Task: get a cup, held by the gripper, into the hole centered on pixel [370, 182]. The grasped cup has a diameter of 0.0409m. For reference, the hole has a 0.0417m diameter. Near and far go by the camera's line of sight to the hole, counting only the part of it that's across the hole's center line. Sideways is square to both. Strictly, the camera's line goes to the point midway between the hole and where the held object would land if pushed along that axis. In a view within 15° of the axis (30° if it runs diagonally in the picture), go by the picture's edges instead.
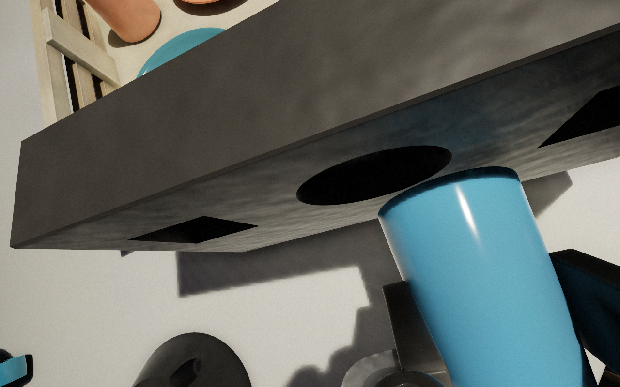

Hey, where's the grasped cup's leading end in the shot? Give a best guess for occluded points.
(441, 199)
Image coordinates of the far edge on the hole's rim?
(382, 196)
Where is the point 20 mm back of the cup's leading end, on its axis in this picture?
(466, 262)
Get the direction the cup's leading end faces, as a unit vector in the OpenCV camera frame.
[-0.17, -0.90, 0.41]
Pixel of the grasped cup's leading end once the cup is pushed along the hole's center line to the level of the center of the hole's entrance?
(435, 180)
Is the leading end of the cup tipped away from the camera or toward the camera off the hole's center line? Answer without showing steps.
away
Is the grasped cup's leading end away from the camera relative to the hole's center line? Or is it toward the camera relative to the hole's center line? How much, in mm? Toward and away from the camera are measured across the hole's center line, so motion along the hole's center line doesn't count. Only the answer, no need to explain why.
20.6 mm away
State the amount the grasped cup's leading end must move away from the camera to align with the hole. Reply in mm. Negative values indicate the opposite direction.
-20.6
